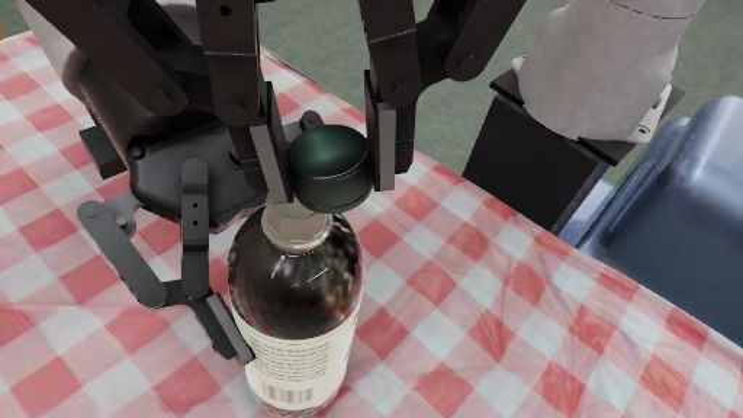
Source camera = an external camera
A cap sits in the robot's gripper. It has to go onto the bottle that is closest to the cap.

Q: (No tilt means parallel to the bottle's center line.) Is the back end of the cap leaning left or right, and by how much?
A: Left, 10°
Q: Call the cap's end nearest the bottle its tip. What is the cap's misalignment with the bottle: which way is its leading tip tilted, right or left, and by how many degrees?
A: Right, 10 degrees
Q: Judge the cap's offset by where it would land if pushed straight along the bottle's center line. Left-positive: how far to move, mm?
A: 13 mm
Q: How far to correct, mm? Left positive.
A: 13 mm
